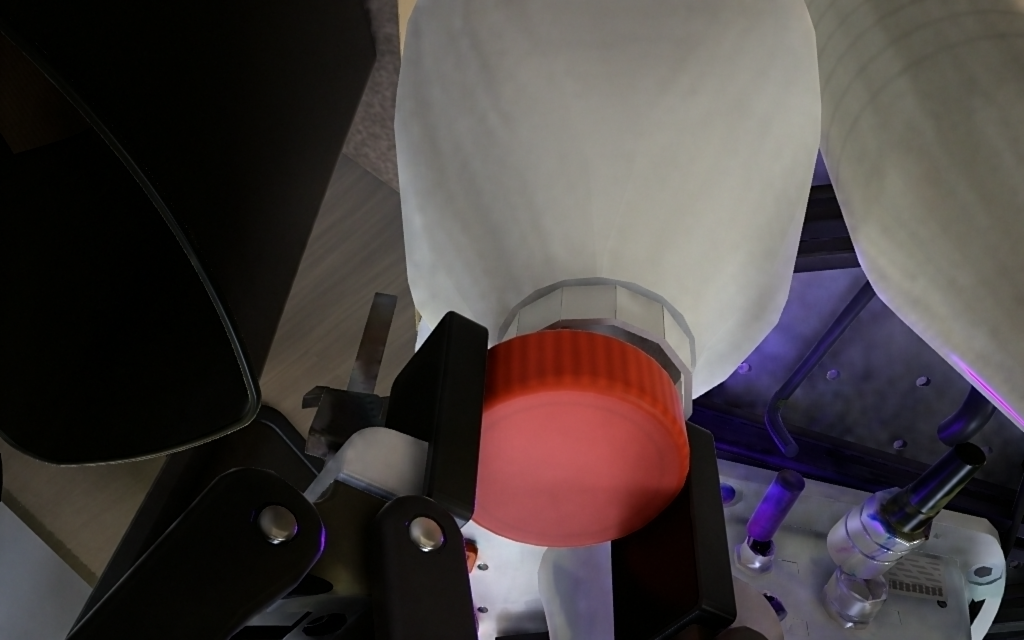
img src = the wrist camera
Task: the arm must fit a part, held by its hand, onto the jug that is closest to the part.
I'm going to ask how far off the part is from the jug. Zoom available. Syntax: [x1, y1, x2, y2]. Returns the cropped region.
[270, 130, 780, 640]
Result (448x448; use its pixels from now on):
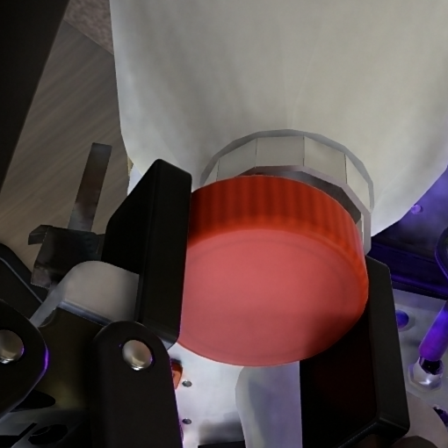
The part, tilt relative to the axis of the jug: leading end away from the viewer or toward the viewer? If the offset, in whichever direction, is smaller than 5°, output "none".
none
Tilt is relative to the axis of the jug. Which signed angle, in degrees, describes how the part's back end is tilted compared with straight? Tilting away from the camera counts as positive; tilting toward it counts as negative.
+2°
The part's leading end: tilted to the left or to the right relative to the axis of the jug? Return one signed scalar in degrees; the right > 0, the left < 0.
-4
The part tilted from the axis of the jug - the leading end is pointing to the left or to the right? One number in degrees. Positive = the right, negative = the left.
-4
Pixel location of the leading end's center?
[256, 250]
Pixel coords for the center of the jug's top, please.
[284, 234]
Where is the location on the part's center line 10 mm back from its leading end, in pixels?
[257, 289]
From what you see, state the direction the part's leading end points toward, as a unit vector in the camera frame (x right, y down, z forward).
[0.01, -0.64, 0.77]
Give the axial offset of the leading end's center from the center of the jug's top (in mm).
5
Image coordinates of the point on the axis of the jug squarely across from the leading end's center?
[283, 250]
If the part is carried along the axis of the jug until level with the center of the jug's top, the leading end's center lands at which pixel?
[257, 234]
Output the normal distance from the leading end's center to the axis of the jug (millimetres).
5
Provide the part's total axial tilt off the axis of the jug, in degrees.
5
